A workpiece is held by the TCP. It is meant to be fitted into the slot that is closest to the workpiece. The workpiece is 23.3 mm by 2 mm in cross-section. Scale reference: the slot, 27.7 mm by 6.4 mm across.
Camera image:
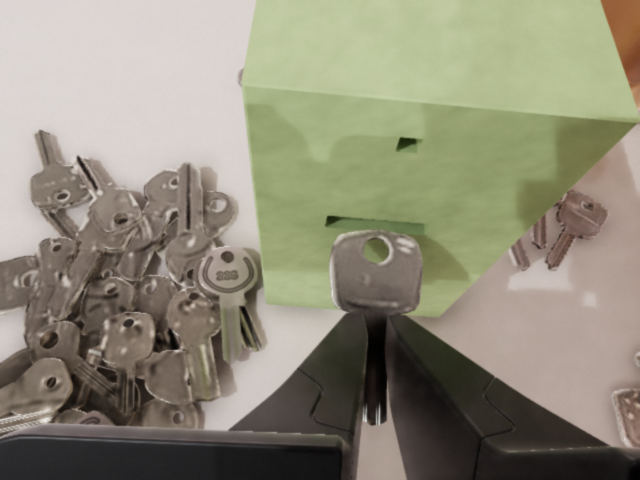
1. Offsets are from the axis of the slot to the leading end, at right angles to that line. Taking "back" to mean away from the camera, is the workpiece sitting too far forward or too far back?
too far forward
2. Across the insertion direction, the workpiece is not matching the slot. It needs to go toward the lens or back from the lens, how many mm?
Back from the lens, 4.4 mm.
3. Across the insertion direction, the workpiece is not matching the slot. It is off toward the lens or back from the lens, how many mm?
Toward the lens, 4.4 mm.
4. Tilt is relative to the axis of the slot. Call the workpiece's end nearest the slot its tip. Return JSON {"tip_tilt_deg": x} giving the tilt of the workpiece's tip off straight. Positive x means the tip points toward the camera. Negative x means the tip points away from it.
{"tip_tilt_deg": 15.8}
